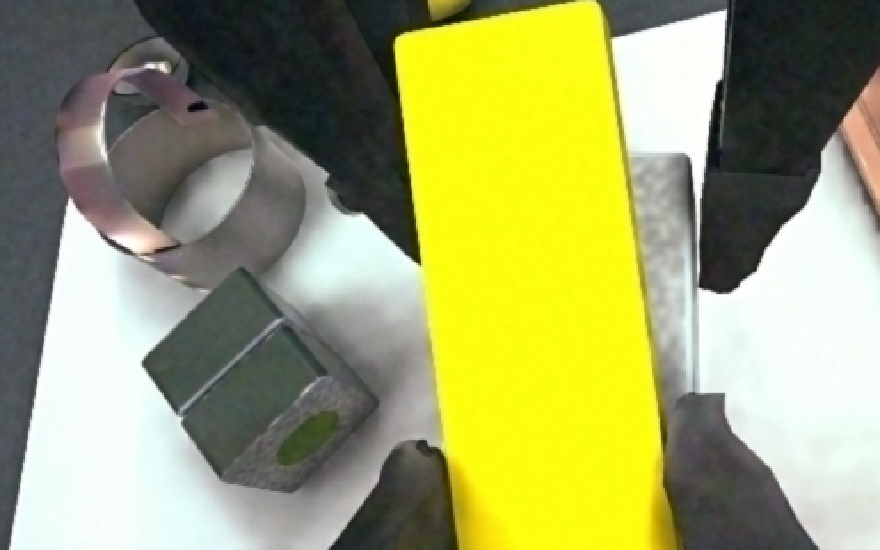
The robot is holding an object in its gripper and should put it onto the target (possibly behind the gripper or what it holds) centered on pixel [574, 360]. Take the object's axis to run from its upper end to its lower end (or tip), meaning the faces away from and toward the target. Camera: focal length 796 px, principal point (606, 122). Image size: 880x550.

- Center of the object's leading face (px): (553, 321)
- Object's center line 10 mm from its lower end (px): (538, 336)
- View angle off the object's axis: 13.7°
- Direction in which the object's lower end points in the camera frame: [0.10, 0.07, 0.99]
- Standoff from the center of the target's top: 20.8 mm
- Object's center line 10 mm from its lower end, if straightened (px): (536, 296)
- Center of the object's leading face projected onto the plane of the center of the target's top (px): (580, 360)
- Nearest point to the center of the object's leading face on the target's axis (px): (546, 320)
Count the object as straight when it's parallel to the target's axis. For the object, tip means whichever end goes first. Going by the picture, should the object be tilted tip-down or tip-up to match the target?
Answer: tip-down
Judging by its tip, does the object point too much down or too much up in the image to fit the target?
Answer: up
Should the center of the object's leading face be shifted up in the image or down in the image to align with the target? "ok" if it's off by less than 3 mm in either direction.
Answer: ok
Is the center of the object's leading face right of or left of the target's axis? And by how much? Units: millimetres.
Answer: Right, 0.9 mm
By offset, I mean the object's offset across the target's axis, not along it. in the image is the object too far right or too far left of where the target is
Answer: too far right
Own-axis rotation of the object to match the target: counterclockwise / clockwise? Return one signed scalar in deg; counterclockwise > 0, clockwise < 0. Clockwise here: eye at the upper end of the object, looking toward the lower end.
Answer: -9.5
